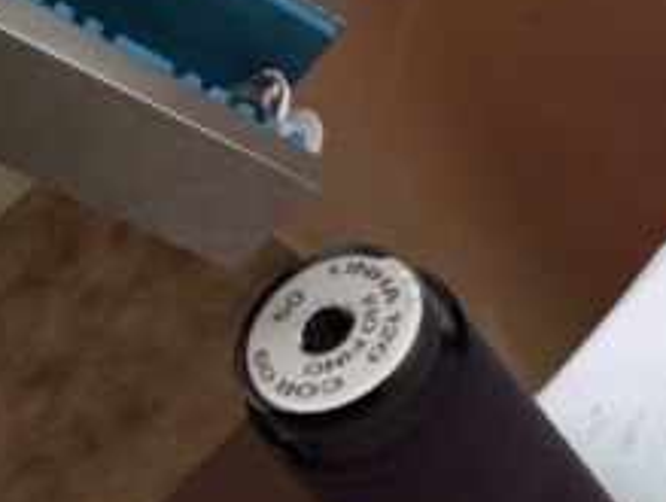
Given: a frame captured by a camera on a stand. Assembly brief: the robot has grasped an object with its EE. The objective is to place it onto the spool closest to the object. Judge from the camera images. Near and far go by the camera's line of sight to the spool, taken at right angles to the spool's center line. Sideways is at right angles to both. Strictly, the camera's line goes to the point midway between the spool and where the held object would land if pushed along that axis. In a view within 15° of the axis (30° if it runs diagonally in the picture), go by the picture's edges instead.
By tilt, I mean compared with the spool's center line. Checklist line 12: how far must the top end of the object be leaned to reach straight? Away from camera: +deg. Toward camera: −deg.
-7°

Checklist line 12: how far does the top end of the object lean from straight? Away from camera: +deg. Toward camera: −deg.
7°

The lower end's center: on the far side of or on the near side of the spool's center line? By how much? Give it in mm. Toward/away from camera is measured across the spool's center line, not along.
18 mm to the far side

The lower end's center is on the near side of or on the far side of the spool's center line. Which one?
Far side

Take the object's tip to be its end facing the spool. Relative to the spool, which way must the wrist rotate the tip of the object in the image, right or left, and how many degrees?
Left, 10 degrees

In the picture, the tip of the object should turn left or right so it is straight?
left
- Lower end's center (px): x=270, y=167
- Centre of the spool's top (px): x=324, y=326
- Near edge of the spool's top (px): x=371, y=392
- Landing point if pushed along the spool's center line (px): x=319, y=233
